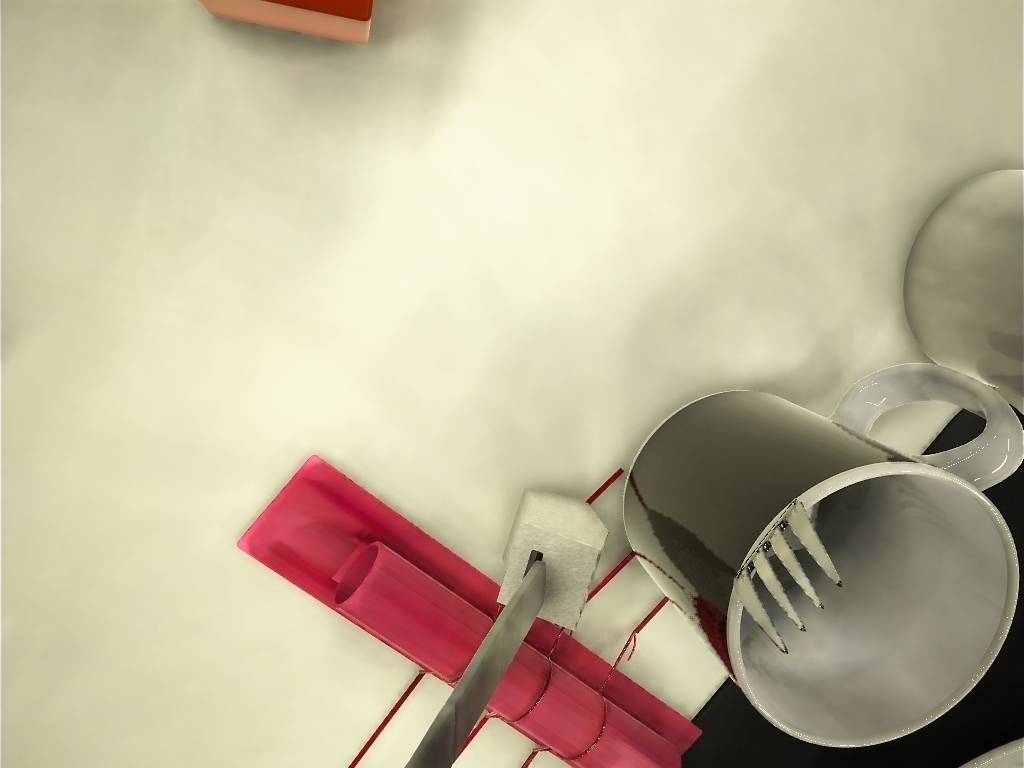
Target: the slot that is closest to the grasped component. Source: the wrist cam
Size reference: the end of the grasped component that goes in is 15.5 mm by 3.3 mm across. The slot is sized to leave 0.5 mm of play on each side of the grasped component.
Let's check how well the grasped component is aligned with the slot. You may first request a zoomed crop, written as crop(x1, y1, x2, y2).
crop(480, 520, 610, 650)
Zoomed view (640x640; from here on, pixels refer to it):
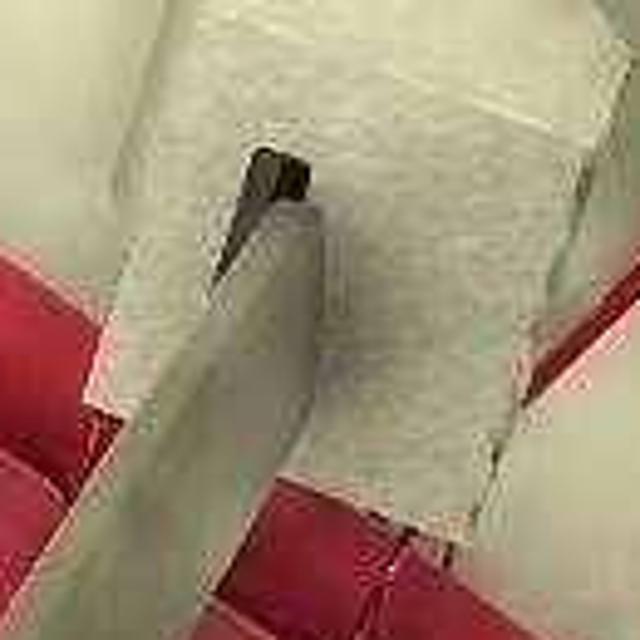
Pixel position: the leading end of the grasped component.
(300, 298)
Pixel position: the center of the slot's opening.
(249, 268)
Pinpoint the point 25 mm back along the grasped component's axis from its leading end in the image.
(232, 414)
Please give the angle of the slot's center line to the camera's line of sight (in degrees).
19°
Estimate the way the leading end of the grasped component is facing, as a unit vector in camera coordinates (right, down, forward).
[0.20, -0.06, 0.98]
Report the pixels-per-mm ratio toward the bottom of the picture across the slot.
14.8
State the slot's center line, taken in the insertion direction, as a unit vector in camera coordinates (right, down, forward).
[0.21, -0.07, 0.98]
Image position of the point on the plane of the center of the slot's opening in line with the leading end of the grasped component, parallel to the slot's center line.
(301, 296)
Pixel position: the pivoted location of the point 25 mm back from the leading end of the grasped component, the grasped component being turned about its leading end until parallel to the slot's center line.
(227, 414)
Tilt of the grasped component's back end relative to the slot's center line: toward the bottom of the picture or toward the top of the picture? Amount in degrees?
0°
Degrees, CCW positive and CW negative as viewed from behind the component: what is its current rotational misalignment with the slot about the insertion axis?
14°
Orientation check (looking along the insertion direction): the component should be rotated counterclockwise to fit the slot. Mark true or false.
False
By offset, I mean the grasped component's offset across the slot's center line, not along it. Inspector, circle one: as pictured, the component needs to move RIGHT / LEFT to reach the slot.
Left
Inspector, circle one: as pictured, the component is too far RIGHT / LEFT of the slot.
Right
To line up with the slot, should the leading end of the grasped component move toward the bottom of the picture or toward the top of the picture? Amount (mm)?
Up, 1.7 mm
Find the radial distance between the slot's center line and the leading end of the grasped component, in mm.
3.9 mm
